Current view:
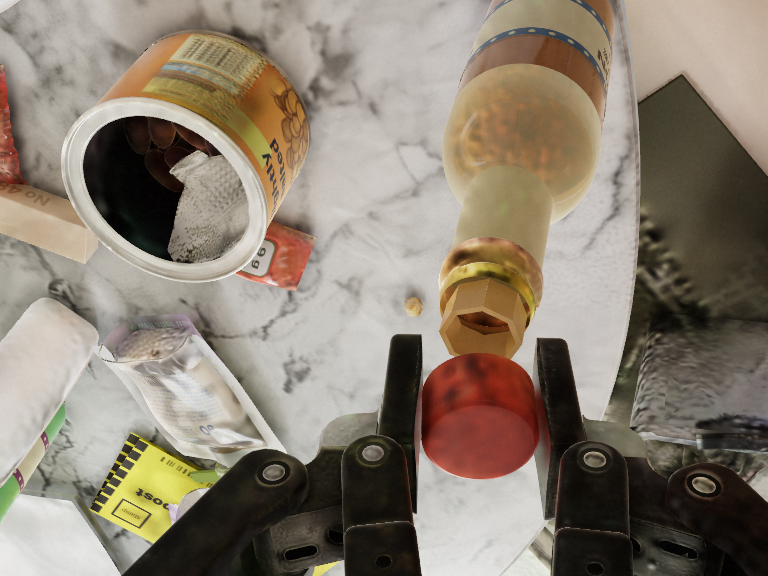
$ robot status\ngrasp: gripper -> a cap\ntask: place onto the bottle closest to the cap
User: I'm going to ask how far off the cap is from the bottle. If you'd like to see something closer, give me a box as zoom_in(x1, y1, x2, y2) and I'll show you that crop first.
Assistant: zoom_in(340, 240, 610, 510)
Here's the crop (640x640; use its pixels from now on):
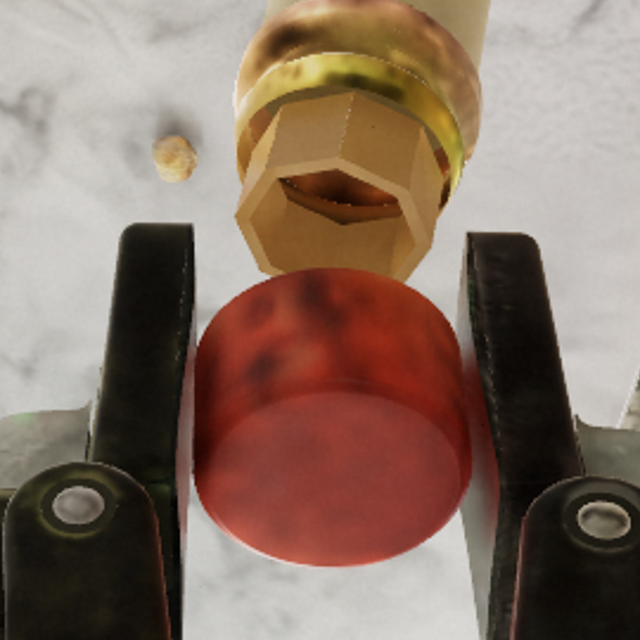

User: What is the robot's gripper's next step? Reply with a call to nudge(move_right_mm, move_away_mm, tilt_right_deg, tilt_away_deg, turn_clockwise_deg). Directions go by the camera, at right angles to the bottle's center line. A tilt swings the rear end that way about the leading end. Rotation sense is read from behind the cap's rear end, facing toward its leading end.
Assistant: nudge(-2.3, 3.0, -11, 3, 0)
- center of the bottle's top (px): (332, 231)
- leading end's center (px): (327, 366)
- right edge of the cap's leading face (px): (461, 379)
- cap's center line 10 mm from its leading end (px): (332, 447)
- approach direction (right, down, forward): [0.23, -0.63, 0.74]
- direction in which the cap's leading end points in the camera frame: [0.03, -0.62, 0.78]
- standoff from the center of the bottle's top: 20.7 mm
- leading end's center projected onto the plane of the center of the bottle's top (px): (360, 215)
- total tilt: 12 degrees
